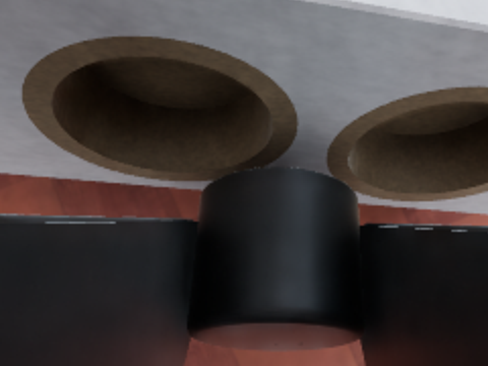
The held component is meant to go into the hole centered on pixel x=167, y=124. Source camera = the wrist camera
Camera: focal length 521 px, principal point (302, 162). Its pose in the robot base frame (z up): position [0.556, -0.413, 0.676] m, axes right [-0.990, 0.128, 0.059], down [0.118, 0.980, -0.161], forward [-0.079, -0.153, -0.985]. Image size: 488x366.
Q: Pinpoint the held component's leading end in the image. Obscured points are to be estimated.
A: (279, 202)

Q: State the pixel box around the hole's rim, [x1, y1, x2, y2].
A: [51, 56, 272, 172]

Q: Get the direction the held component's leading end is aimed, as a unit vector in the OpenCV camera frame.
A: [0.00, -0.88, 0.47]

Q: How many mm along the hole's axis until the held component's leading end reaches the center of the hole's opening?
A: 7.2 mm

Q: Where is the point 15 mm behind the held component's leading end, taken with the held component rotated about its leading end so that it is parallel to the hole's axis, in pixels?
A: (279, 283)

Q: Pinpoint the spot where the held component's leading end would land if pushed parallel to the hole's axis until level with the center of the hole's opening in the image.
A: (279, 167)

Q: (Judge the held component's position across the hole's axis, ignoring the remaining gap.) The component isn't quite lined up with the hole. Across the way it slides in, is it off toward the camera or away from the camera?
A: away

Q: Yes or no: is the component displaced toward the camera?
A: No

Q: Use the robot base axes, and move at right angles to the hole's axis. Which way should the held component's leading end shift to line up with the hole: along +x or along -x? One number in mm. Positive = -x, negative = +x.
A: -17.8

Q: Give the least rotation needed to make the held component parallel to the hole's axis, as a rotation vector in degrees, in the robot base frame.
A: [0, 0, 1]

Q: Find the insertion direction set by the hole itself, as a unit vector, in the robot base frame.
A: [-0.12, -0.94, -0.32]

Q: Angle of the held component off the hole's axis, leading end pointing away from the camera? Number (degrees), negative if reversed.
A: 0

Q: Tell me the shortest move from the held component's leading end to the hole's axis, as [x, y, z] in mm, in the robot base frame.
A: [17.8, -7.0, 14.0]
